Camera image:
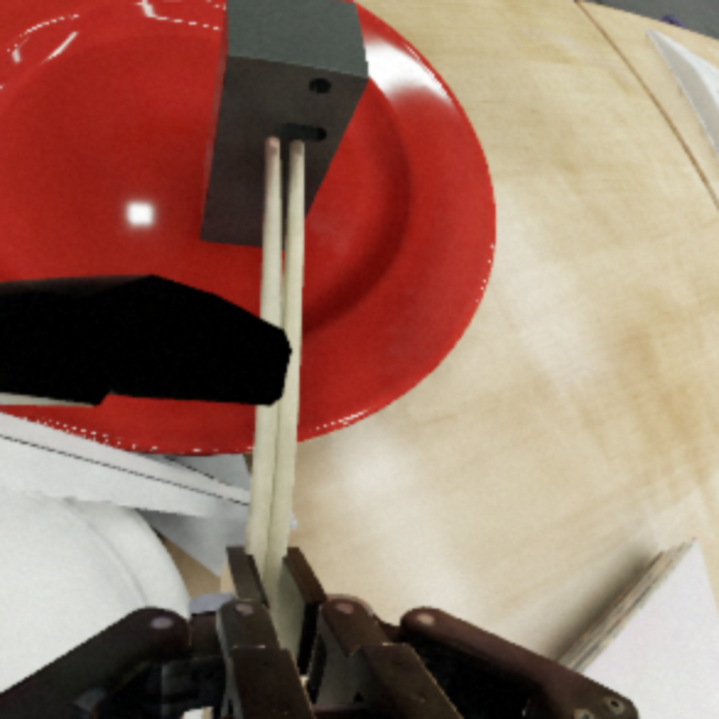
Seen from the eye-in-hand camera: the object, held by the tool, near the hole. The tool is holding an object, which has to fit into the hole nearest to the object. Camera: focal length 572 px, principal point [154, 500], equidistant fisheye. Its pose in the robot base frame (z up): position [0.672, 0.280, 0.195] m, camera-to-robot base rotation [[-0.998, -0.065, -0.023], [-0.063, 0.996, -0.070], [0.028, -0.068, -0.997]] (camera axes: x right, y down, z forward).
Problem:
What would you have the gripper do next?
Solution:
Swing the object's rear end 2° right and 18° toward the camera, pivoting on its leading end. Move the object 5 mm right. Then push it straight in.
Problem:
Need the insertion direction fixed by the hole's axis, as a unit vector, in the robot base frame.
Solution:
[-0.01, -1.00, 0.00]
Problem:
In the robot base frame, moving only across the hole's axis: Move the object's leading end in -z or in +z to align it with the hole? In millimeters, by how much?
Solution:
1 mm +z
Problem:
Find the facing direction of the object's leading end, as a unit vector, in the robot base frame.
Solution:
[0.03, -0.95, 0.31]
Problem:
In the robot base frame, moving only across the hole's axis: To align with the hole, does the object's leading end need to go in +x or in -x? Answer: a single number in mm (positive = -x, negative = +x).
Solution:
+5
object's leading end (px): [284, 139]
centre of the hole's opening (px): [303, 132]
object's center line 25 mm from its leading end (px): [283, 224]
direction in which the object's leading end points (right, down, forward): [0.04, -0.97, -0.24]
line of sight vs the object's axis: 67°
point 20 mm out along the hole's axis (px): [306, 188]
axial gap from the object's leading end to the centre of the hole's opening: 3 mm
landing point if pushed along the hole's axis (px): [284, 131]
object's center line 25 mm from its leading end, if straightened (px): [286, 212]
